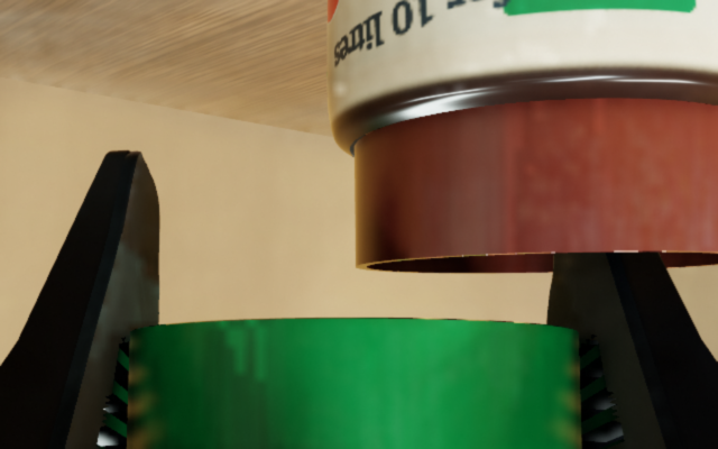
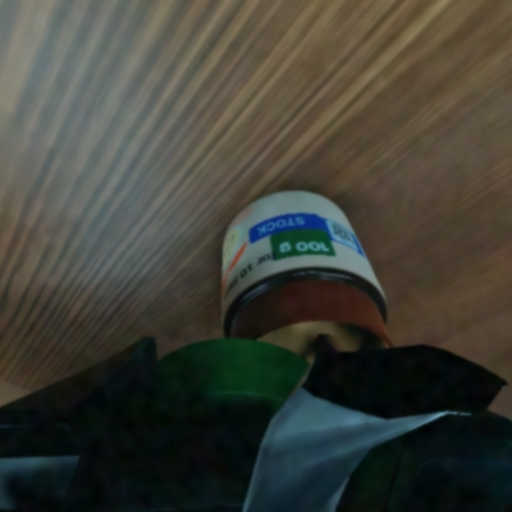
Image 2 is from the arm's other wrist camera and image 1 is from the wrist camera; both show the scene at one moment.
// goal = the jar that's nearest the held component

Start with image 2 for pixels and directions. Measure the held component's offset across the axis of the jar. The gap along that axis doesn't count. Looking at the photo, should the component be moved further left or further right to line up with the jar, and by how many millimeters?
Further right, 30 mm
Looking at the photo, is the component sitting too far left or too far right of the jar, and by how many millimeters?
Too far left, 30 mm
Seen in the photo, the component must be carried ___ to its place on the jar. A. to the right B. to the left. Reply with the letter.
A
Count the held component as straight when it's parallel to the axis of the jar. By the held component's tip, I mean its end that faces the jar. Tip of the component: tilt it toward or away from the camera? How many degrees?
Toward, 5°
